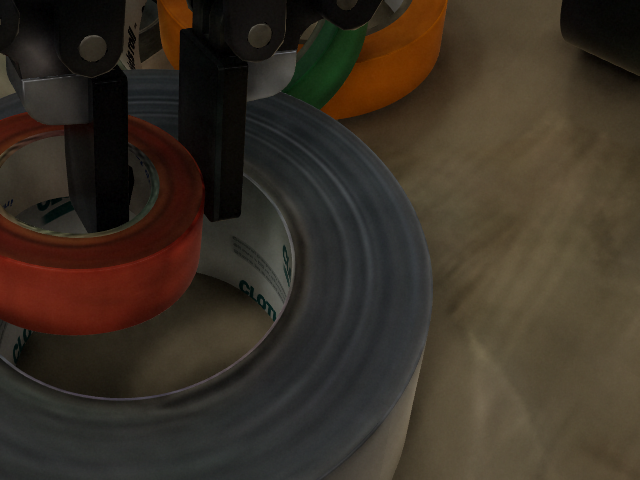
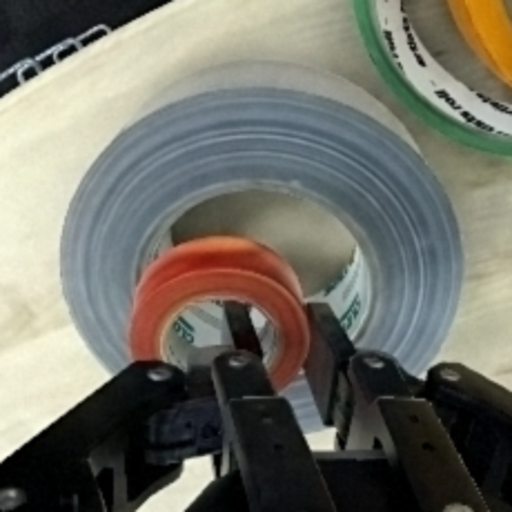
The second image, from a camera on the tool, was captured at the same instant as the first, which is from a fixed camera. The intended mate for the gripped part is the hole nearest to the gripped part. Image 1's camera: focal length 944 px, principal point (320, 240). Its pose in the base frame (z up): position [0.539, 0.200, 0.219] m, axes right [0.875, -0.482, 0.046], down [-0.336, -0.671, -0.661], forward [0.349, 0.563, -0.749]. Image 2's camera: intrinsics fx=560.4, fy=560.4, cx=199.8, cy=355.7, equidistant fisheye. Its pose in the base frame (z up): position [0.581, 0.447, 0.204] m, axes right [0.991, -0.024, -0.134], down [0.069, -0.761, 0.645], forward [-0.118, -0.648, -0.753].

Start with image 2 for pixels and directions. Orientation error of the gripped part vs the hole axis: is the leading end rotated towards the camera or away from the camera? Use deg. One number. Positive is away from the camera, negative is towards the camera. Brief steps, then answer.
If it were straight, the gripped part would be seen about 36° from end-on
It's seen about 34° from end-on
Its back end leans 36 - 34 = 2° towards the camera, so its leading end points away from the camera
Answer: 2

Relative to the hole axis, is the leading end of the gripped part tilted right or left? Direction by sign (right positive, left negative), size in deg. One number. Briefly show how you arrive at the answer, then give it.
Leading end at (218, 310)
10 mm back along its center line: (220, 328)
If it were straight, that would be at (215, 329)
The difference has a component of 5.1 px right
At about 3.28 px/mm, that's 5.1 / 3.28 = 1.6 mm
Its back end leans asin(1.6 / 10) = 9° that way, so its leading end points left
Answer: -9
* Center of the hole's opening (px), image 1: (133, 258)
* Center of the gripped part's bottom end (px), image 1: (77, 244)
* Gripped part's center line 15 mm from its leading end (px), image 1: (77, 193)
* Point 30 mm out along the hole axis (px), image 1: (118, 165)
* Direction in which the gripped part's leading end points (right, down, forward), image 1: [-0.17, 0.72, 0.67]
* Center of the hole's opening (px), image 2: (257, 295)
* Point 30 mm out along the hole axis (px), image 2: (251, 352)
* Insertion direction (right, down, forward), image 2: [0.13, -0.64, 0.75]
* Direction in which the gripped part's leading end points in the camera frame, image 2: [-0.02, -0.63, 0.78]
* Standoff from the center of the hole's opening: 10.6 mm
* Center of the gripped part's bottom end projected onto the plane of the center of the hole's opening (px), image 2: (222, 292)
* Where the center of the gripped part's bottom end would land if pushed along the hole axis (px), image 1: (84, 274)
